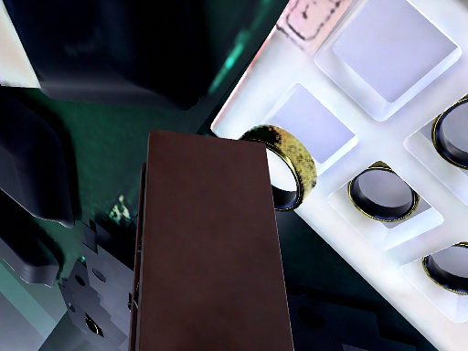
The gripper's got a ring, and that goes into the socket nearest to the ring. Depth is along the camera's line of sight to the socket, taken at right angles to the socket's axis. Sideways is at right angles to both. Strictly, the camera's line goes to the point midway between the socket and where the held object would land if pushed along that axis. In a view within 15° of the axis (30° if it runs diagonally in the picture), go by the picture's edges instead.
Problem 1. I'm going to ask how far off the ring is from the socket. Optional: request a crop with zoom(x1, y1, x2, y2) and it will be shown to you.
zoom(150, 0, 430, 280)
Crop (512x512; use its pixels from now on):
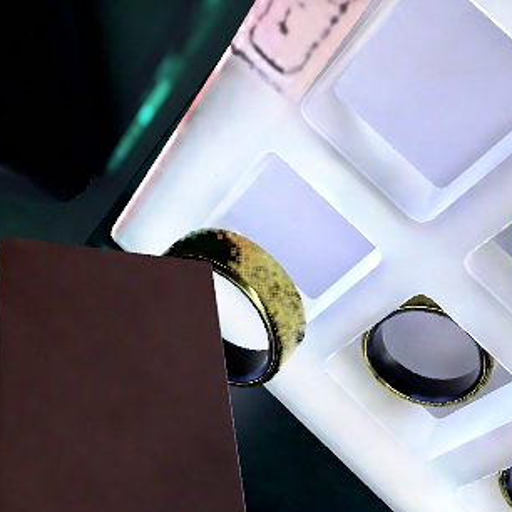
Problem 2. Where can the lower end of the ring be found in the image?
(235, 296)
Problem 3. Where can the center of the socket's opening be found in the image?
(280, 248)
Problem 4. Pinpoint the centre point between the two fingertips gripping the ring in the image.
(92, 294)
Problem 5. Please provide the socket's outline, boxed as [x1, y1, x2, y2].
[191, 146, 385, 335]
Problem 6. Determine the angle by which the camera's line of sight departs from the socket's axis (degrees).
35.9 degrees
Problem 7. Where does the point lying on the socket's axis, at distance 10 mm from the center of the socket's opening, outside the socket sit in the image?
(256, 272)
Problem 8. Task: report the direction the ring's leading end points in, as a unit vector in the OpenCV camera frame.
[0.61, -0.57, 0.55]
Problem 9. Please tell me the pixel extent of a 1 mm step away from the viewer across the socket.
4.5
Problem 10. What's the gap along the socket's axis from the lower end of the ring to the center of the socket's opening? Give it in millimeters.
28.6 mm
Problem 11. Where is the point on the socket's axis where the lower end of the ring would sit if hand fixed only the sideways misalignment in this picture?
(204, 327)
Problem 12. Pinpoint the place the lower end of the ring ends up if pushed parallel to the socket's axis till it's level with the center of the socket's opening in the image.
(311, 217)
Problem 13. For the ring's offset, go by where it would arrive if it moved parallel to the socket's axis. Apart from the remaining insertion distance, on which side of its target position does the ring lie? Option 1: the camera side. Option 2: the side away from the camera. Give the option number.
1
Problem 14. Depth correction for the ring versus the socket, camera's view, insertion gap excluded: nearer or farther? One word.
farther
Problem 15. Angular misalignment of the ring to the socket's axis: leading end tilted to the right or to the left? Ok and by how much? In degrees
Right, 0.7 degrees
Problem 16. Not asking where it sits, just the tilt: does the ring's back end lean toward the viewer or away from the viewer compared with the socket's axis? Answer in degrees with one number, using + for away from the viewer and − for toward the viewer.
8.9
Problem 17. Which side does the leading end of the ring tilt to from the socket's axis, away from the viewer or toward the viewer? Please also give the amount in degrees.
Toward, 8.9 degrees
